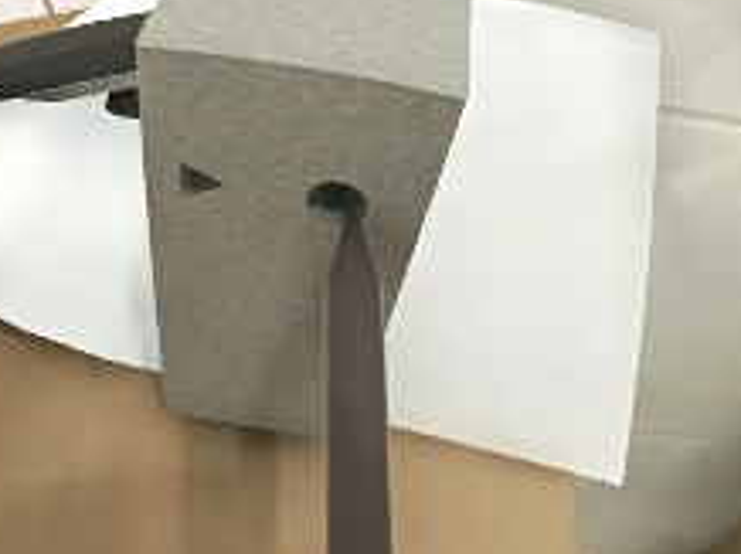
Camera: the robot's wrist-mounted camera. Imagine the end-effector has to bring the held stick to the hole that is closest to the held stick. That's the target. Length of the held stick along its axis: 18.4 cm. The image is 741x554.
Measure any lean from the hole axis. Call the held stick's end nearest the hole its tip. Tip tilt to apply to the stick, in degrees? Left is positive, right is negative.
-8°
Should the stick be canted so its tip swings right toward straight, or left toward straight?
Right
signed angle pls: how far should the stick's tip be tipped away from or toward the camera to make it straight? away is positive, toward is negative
+3°
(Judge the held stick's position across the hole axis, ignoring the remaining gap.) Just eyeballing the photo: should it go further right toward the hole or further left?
It should go further left.
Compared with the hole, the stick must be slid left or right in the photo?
Left
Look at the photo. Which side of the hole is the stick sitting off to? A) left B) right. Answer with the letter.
B
